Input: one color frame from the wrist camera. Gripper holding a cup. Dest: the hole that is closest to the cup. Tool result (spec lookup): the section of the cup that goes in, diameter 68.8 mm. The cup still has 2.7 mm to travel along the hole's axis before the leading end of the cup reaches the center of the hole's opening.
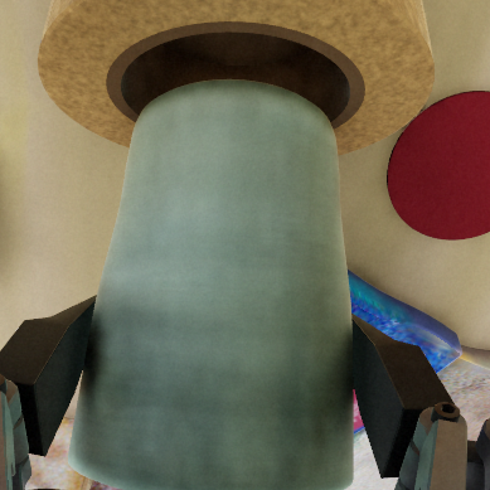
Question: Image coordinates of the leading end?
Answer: x=234, y=129
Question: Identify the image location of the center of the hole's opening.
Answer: x=235, y=98
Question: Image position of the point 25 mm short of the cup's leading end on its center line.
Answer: x=230, y=198
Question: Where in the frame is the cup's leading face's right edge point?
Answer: x=327, y=134
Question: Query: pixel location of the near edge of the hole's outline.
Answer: x=237, y=31
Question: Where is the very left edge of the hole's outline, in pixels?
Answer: x=122, y=95
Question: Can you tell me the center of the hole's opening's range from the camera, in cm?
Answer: 15.9 cm
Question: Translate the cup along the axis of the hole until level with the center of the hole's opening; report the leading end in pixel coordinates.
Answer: x=235, y=121
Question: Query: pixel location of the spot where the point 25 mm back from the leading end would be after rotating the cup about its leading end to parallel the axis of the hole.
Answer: x=232, y=200
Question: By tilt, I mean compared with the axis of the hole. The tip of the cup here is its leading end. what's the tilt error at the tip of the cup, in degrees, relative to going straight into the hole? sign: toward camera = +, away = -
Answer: -4°
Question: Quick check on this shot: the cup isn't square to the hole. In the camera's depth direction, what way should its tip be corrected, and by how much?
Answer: Toward the camera, 4°
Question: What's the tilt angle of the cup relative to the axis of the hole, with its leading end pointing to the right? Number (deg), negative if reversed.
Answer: 1
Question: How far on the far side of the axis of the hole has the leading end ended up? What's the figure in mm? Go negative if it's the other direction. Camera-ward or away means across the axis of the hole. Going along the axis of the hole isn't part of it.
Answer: 16.8
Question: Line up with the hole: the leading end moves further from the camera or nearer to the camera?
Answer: Nearer
